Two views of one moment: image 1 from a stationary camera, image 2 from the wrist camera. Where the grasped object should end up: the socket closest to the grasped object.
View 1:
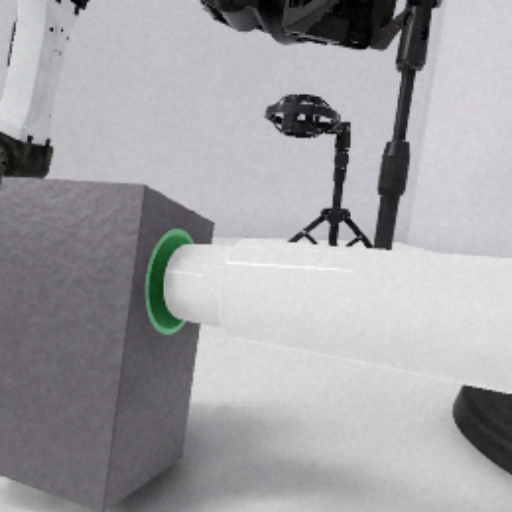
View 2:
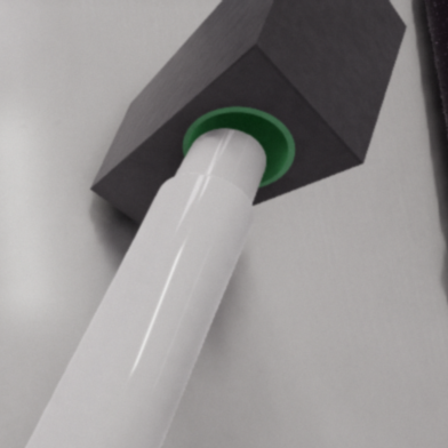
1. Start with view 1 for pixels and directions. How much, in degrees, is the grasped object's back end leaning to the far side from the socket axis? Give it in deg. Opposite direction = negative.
-3
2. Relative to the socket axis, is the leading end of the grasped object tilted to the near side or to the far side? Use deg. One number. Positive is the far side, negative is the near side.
3
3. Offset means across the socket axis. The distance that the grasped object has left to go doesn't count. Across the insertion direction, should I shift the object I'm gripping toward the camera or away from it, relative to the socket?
I should shift it away from the camera.
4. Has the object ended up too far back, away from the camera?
No
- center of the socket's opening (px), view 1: (175, 282)
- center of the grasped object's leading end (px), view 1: (183, 281)
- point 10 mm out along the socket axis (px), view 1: (201, 286)
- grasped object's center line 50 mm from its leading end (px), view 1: (332, 301)
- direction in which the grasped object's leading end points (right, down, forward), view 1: [-0.92, -0.15, 0.37]
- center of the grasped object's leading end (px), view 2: (227, 158)
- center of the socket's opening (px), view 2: (234, 153)
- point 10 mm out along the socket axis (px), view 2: (225, 177)
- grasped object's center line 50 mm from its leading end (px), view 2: (167, 285)
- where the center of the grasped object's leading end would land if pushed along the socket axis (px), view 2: (231, 148)
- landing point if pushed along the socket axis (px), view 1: (171, 280)
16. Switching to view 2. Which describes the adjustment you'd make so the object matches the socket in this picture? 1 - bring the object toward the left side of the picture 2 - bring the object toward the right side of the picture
2
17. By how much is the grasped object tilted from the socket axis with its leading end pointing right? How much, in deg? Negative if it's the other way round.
3
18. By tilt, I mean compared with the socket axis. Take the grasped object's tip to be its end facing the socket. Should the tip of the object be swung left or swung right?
It should be swung left.
